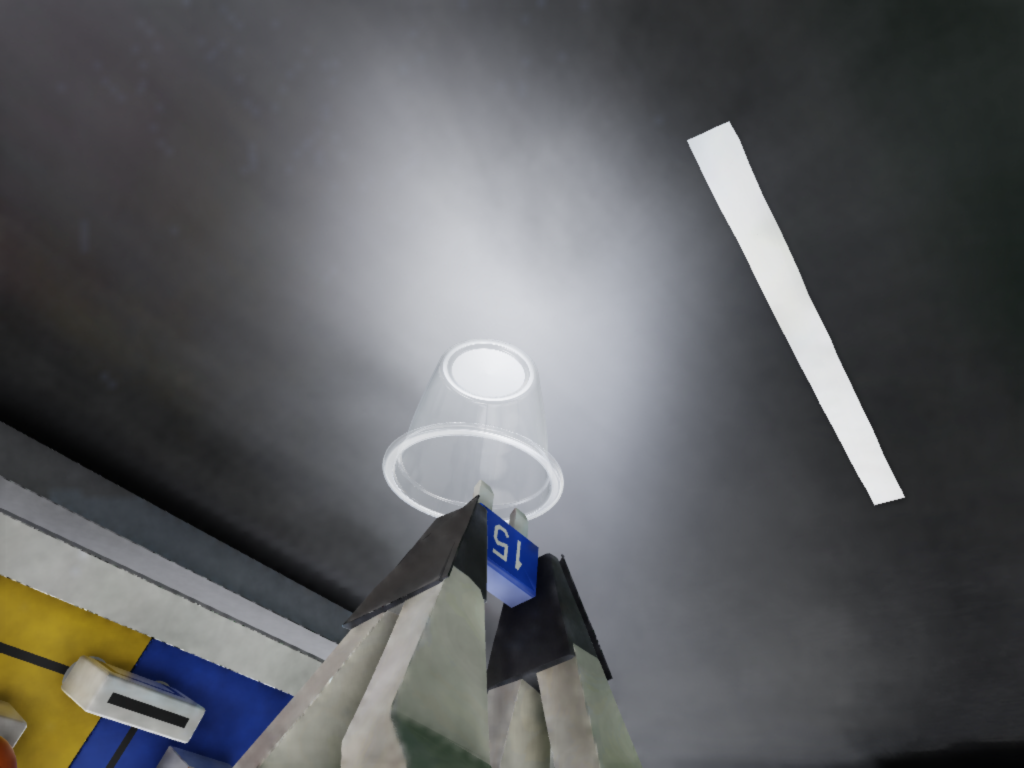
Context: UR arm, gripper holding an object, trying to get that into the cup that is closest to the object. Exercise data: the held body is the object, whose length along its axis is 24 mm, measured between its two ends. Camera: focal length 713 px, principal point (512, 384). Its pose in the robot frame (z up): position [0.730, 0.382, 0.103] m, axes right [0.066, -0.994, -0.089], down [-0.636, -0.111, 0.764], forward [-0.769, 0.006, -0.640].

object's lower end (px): (502, 497)
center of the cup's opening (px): (472, 482)
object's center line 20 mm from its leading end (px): (494, 567)
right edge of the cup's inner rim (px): (550, 492)
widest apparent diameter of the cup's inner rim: 156 px
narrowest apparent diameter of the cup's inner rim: 82 px
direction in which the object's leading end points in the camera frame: [0.08, -0.62, 0.78]
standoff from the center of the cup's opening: 3.2 mm
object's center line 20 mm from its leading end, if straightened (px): (494, 577)
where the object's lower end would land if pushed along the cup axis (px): (504, 485)

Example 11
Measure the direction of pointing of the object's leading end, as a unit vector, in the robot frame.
[-0.20, 0.00, -0.98]

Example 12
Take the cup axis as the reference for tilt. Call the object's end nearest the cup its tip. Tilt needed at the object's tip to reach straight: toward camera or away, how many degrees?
Toward, 12°

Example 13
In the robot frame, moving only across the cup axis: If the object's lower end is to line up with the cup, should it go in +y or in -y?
+y

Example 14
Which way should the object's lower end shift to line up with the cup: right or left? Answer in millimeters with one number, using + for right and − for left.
-7.7

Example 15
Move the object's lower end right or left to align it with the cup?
left
